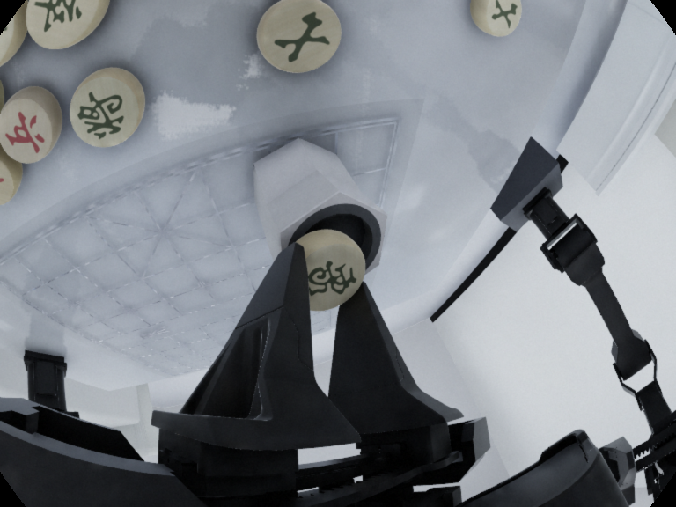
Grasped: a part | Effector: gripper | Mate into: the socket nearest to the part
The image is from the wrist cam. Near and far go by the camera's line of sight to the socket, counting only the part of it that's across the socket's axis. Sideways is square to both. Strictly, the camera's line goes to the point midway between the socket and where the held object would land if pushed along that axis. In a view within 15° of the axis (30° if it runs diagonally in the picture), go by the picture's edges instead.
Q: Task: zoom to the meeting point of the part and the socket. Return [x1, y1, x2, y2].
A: [180, 160, 380, 360]
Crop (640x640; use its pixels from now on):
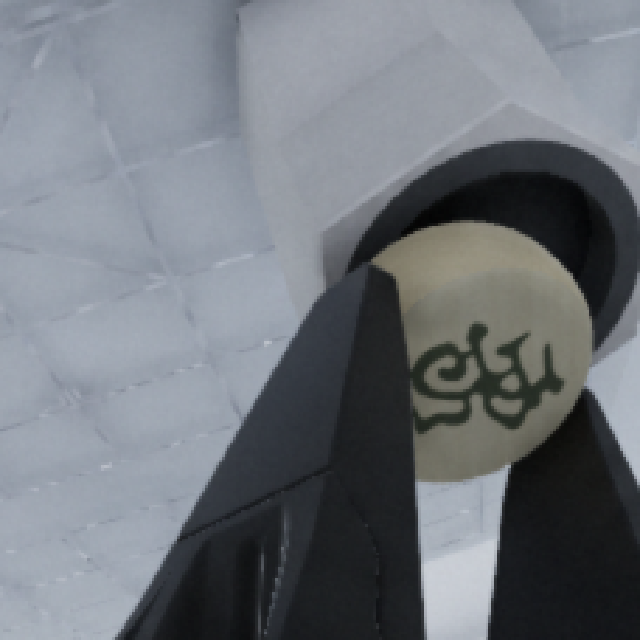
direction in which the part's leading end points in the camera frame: [-0.43, -0.49, 0.76]
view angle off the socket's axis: 42°
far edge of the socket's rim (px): (545, 368)
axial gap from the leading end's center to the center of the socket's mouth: 2 mm
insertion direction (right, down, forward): [-0.39, -0.55, 0.74]
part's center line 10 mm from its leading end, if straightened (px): (468, 374)
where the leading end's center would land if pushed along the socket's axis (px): (439, 324)
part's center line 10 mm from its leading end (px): (471, 369)
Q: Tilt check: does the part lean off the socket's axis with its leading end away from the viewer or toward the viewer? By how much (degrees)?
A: 2° away
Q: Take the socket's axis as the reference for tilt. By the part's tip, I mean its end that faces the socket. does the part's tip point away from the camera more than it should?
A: yes
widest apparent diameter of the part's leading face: 248 px
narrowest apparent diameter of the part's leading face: 192 px
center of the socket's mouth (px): (499, 291)
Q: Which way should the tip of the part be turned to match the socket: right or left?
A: Right
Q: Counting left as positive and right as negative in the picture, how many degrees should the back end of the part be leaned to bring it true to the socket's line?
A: 4°
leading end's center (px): (442, 330)
